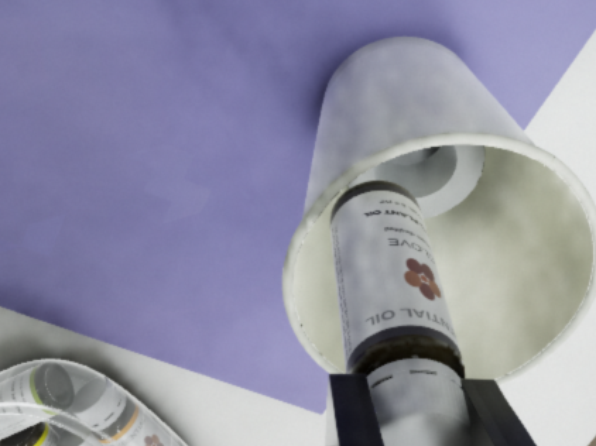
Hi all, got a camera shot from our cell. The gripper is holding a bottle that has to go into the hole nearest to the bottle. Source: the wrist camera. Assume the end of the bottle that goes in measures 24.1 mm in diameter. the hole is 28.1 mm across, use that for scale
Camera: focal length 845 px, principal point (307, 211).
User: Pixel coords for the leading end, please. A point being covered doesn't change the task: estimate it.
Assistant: (374, 216)
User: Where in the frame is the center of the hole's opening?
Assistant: (414, 162)
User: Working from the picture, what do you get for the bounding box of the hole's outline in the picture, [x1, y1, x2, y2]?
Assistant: [371, 124, 457, 198]
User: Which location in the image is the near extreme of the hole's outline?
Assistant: (408, 124)
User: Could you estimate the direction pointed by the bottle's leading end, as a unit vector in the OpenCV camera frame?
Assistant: [-0.04, -0.56, 0.83]
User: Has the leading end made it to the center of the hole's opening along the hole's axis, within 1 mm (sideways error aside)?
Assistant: No
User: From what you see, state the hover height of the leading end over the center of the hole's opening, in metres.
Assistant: 0.056
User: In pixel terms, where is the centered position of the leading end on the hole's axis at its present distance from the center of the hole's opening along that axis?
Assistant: (437, 265)
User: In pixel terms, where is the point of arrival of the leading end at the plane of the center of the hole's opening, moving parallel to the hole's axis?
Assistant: (361, 118)
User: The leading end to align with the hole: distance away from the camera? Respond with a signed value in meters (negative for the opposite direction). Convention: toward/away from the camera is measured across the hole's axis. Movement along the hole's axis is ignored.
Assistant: 0.019
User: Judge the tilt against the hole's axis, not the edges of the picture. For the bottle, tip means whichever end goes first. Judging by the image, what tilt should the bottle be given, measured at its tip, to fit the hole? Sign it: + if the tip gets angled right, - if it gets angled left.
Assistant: 2°
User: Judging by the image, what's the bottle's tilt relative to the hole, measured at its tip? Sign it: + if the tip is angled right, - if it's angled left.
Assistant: -2°
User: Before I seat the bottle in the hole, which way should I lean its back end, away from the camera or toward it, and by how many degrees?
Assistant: Toward the camera, by 2 degrees.
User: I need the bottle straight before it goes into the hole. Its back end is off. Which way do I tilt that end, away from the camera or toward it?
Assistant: Toward the camera.
